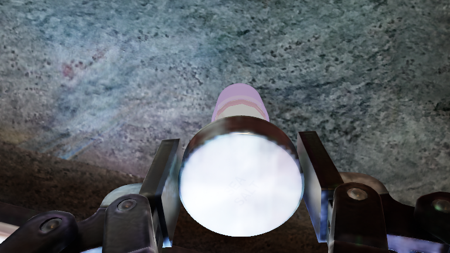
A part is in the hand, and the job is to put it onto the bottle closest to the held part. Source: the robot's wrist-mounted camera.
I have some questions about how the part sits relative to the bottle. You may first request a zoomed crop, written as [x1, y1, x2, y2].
[90, 3, 340, 253]
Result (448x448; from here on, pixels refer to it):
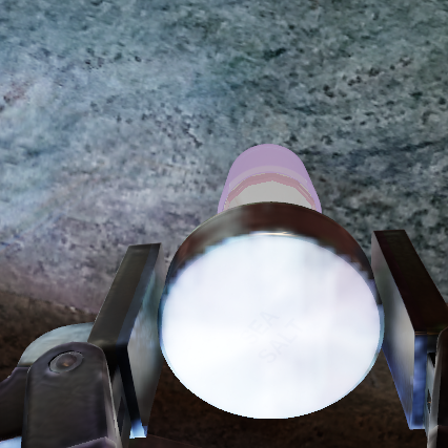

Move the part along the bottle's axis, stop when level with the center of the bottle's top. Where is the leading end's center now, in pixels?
(266, 197)

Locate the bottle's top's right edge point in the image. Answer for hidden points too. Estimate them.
(319, 227)

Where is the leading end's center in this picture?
(269, 295)

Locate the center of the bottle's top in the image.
(269, 226)

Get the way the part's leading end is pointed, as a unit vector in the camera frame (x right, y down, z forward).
[0.03, -0.42, 0.91]

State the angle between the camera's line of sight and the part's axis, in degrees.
32.0°

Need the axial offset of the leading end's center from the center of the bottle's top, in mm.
99.6 mm

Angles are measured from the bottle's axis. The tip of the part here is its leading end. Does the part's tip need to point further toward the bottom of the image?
Yes

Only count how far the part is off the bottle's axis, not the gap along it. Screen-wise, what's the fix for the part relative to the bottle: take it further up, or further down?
Take it further down on the screen.

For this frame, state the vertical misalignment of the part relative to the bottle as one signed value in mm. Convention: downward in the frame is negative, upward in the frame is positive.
+11.4 mm

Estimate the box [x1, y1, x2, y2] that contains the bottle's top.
[220, 177, 319, 273]

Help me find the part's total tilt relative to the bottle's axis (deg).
10.1°
